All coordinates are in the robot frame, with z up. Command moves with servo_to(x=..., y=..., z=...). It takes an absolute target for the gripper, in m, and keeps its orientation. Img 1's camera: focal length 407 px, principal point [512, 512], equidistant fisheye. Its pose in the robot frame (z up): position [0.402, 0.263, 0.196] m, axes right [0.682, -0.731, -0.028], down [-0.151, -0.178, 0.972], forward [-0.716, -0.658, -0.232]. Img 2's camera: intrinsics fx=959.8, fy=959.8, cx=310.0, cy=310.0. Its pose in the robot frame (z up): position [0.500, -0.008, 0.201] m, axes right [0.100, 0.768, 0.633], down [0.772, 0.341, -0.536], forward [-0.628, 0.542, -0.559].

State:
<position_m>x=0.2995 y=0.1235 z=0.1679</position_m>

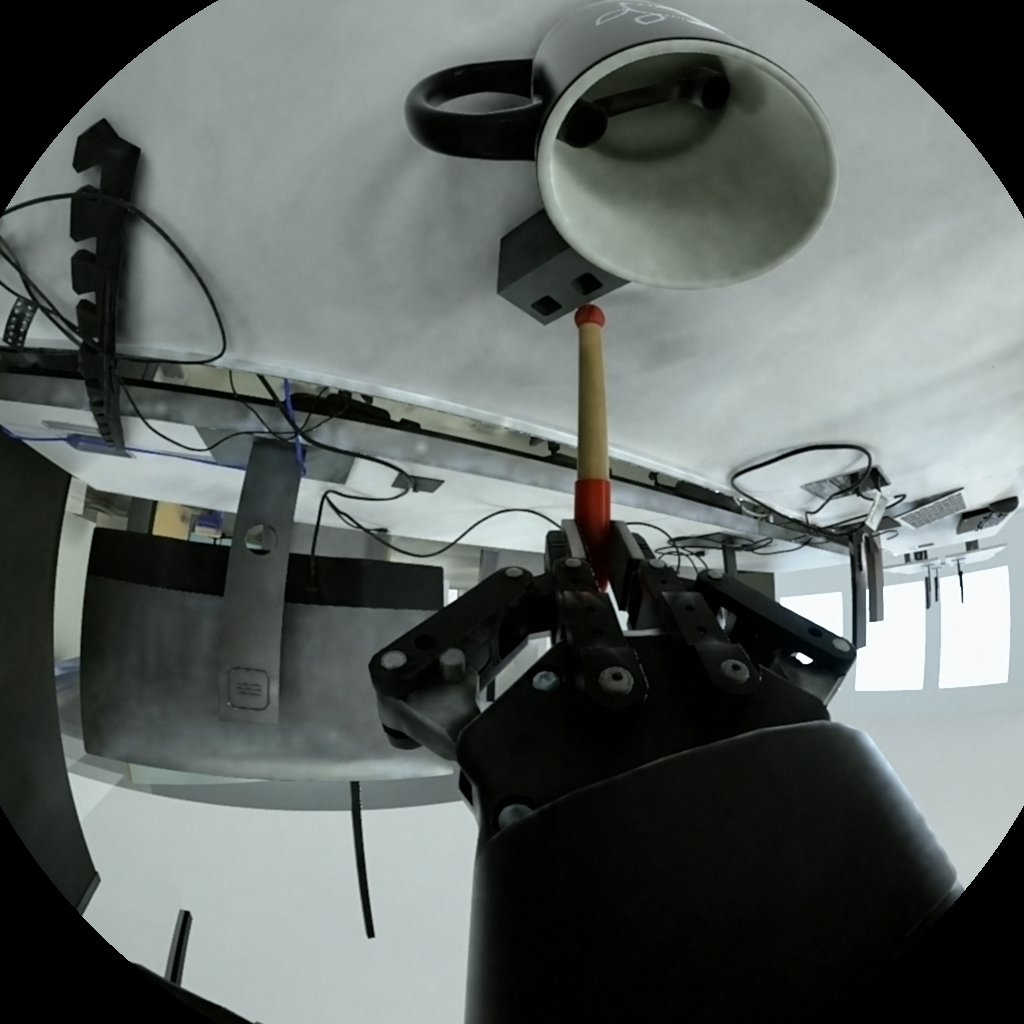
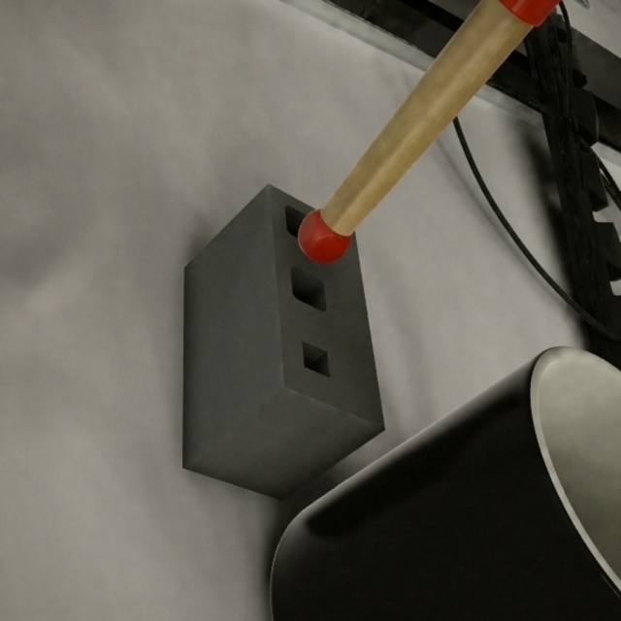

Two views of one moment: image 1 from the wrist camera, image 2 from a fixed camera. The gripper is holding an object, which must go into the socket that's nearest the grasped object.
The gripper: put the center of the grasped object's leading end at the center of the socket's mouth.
servo_to(x=0.3035, y=0.1299, z=0.1579)
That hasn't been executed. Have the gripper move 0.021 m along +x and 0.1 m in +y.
servo_to(x=0.3205, y=0.2235, z=0.1679)
